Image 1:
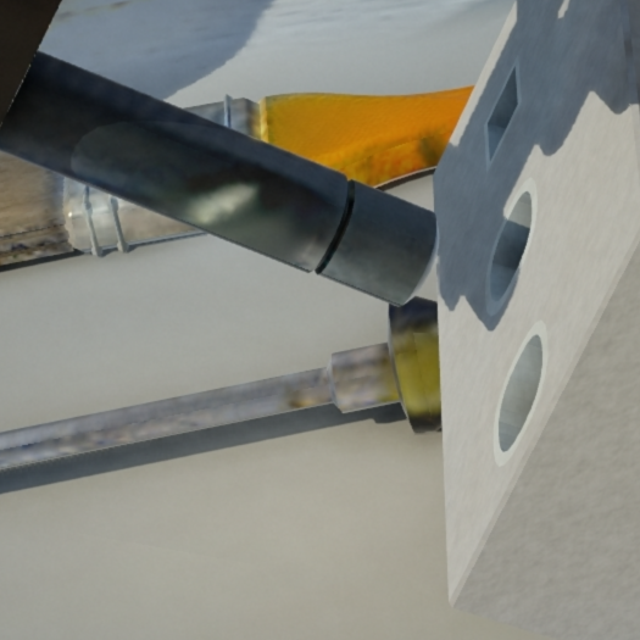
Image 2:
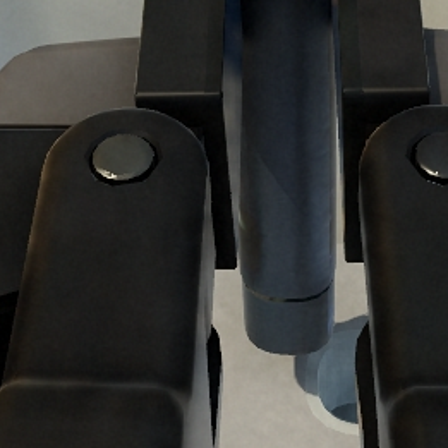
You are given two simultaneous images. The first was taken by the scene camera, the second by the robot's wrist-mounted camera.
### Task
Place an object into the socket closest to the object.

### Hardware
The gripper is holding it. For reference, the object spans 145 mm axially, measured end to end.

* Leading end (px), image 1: (423, 262)
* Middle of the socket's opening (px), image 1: (511, 246)
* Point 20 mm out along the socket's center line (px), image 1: (348, 194)
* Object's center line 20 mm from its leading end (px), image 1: (262, 198)
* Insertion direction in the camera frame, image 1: [0.93, 0.30, 0.20]
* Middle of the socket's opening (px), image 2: (368, 381)
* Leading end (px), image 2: (289, 321)
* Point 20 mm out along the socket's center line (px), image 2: (369, 270)
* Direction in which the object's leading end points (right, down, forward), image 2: [0.05, 0.79, 0.61]
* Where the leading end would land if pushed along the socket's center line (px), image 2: (291, 380)
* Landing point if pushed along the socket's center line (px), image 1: (515, 291)
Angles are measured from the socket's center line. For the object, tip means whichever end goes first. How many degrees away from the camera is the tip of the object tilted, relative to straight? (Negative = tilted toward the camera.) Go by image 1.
2°
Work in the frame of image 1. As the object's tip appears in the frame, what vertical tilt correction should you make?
Tip tilted up
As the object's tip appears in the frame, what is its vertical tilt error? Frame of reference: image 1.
Tip tilted down
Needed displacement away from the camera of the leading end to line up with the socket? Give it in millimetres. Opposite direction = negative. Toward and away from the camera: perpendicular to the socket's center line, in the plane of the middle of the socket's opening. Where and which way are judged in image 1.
8.3
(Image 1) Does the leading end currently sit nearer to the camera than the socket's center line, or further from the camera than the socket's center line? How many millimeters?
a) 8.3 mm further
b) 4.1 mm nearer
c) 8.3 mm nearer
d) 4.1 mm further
c
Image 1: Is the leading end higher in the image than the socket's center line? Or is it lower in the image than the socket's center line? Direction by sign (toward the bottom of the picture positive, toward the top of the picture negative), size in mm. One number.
4.7
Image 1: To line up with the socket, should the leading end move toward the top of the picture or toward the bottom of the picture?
Up
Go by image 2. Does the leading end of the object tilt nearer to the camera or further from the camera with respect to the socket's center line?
Further
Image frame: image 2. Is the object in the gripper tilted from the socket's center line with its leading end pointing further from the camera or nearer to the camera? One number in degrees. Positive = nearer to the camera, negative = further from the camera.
-4
